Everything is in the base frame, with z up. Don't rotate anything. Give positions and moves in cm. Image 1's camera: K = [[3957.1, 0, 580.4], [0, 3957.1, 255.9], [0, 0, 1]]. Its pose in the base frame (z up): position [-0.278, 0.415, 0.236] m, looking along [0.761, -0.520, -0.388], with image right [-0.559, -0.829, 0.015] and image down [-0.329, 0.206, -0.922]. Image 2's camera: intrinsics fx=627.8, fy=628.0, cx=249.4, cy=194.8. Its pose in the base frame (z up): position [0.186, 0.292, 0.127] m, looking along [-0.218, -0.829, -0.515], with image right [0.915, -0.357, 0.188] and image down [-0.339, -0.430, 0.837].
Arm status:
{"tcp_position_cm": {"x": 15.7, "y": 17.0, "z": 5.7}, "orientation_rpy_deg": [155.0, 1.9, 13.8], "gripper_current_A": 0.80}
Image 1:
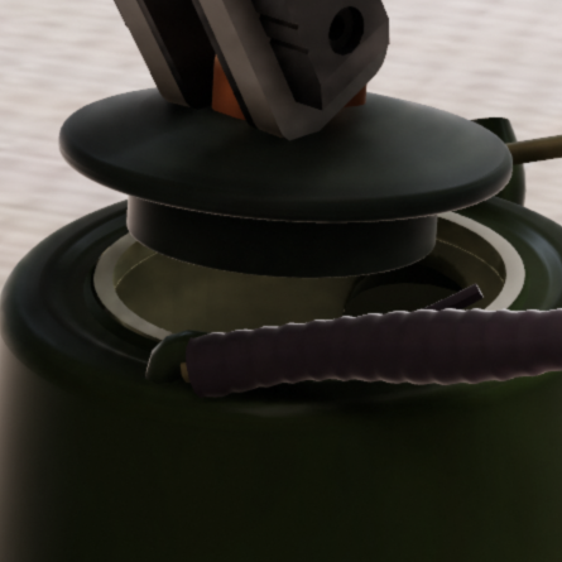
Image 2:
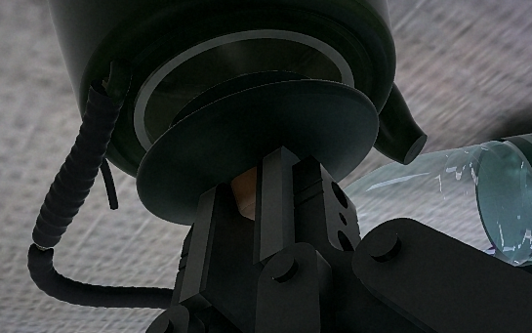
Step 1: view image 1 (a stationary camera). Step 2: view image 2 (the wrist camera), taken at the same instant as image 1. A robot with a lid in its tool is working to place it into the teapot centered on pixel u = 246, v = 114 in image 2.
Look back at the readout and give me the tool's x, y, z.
{"x": 15.7, "y": 17.0, "z": 5.7}

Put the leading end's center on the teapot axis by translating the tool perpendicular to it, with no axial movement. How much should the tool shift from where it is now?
{"x": 0.0, "y": -0.4, "z": 0.0}
